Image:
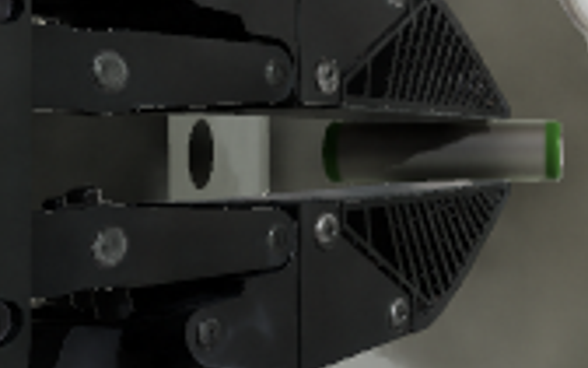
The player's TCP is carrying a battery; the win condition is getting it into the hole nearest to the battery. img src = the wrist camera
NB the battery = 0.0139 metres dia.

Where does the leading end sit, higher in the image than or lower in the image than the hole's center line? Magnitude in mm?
0.3 mm higher
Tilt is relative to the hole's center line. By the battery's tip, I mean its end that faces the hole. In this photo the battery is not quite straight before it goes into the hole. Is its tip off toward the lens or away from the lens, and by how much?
Away from the lens, 4°
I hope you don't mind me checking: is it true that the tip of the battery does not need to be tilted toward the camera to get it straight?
No
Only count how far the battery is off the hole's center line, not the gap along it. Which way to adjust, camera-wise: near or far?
Near.
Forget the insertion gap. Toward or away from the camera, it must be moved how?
Toward the camera
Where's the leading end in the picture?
(325, 152)
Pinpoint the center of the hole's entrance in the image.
(201, 153)
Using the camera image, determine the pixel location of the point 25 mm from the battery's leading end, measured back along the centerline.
(446, 151)
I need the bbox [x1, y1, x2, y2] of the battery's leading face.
[315, 122, 334, 182]
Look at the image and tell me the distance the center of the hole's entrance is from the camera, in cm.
21.5 cm
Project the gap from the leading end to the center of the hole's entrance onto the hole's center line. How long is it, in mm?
21.7 mm
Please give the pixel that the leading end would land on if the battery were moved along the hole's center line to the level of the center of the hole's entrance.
(209, 152)
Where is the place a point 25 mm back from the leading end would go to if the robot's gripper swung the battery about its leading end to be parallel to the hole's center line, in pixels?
(448, 151)
